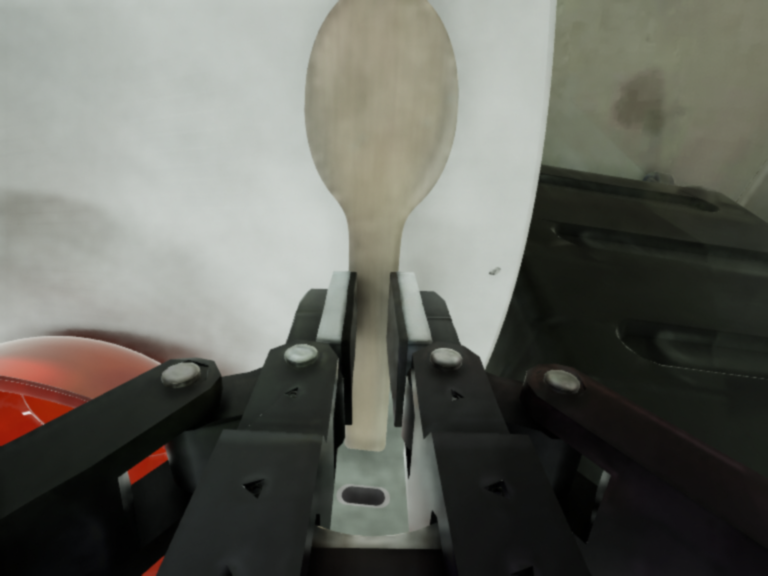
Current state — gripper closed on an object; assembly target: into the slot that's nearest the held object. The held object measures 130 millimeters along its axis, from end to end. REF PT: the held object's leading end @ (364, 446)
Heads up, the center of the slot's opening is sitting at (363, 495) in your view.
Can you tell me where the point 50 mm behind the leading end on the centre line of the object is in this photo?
(370, 326)
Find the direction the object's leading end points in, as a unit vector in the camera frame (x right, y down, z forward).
[-0.05, 0.87, 0.50]
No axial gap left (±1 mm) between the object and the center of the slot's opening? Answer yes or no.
No
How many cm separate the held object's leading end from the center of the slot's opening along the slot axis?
1.4 cm
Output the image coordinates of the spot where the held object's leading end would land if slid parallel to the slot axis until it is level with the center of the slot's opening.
(364, 469)
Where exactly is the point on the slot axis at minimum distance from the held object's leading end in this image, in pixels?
(363, 472)
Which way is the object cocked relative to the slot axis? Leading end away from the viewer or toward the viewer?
Toward
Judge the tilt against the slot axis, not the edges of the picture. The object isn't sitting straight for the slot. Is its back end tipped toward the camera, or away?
Away
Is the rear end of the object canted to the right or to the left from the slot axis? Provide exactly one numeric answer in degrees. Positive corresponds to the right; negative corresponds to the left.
1.1
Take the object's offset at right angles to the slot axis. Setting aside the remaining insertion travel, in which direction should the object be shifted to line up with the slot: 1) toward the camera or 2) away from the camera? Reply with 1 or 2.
1
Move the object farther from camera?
No
